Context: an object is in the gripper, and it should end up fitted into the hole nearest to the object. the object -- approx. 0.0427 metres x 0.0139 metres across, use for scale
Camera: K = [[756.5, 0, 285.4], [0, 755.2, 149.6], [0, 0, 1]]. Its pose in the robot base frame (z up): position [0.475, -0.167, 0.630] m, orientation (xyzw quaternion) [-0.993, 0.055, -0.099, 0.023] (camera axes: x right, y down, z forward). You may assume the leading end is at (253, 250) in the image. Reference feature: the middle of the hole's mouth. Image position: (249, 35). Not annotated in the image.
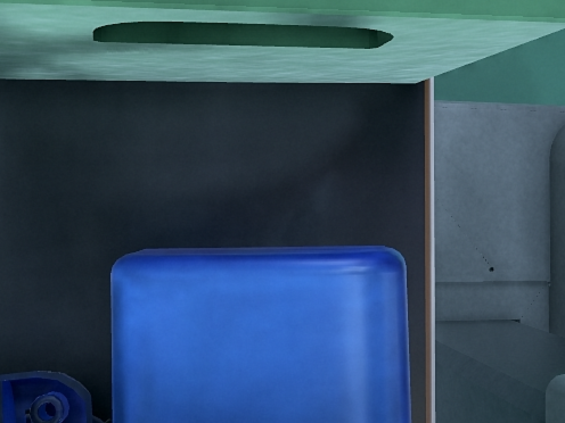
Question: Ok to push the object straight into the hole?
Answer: Not yet. Roll the object 22° clockwise, as seen from its rear end. Then push it straight in.
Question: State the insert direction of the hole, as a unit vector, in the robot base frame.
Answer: [0.10, 1.00, 0.00]
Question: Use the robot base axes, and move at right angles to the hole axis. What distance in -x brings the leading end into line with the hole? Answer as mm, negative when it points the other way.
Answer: 0
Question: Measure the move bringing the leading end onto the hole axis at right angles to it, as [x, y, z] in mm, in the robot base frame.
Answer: [-0.1, 0.0, -0.2]
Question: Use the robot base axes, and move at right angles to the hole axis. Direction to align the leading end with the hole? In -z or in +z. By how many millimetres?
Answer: 0 mm
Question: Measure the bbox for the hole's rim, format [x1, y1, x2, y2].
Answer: [92, 21, 392, 48]
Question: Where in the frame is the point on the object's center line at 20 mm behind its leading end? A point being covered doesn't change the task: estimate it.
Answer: (256, 392)
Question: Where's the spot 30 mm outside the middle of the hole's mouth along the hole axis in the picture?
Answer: (252, 243)
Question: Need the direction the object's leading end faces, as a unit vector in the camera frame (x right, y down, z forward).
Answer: [-0.03, -1.00, 0.06]
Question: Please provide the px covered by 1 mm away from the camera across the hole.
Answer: 1.4
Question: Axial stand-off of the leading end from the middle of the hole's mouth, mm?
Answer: 31 mm
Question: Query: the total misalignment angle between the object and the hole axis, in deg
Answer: 0°
